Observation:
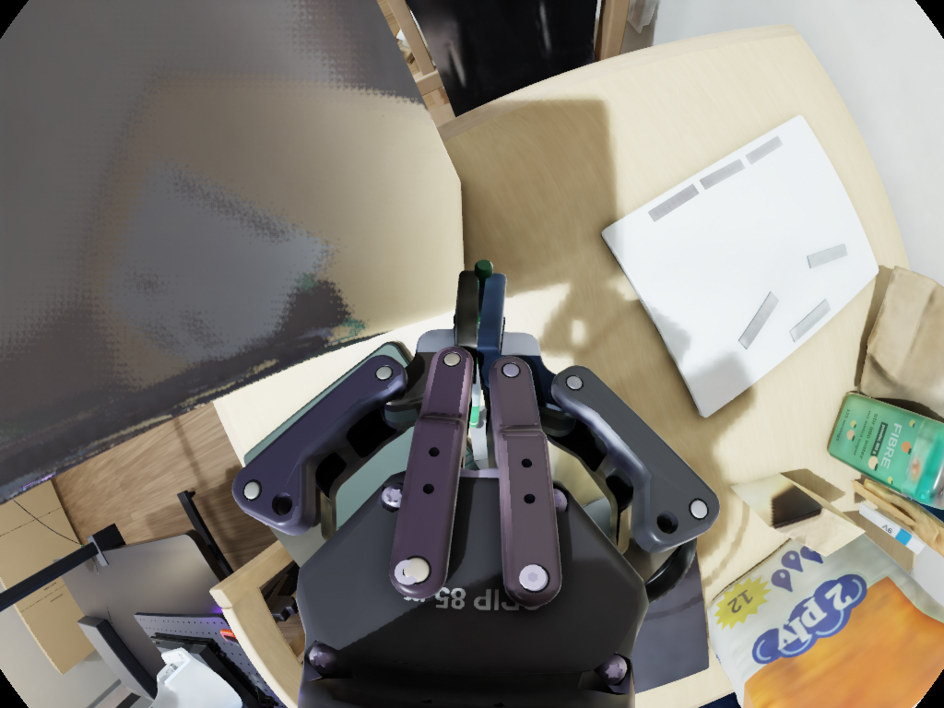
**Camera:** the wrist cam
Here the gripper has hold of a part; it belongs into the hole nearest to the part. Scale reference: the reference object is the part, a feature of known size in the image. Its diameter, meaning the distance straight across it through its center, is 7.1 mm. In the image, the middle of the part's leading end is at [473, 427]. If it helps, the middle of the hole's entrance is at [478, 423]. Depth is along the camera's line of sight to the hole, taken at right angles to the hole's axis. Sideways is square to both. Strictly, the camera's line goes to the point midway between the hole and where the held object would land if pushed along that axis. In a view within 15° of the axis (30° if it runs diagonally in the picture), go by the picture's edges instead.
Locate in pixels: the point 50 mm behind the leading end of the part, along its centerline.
[474, 405]
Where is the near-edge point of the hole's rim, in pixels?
[480, 427]
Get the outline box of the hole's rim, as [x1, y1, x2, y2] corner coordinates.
[473, 418, 484, 428]
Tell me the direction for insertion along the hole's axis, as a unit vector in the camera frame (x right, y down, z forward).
[0.12, 0.43, 0.89]
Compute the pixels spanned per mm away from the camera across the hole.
1.2
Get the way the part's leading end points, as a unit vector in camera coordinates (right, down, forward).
[-0.02, 0.47, 0.88]
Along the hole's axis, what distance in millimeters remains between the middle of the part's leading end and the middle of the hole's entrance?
Hard to tell from this far: probably 0 to 21 mm. A closer look would settle it.
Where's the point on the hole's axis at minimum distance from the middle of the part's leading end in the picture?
[478, 422]
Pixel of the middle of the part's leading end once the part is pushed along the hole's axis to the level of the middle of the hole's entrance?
[473, 428]
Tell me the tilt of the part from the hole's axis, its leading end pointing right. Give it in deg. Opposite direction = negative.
-8.3
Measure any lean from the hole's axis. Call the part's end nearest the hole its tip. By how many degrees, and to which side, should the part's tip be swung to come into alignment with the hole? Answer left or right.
8.3 degrees, right
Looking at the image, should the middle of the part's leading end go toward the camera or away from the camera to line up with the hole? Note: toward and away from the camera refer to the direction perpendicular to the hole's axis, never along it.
Away
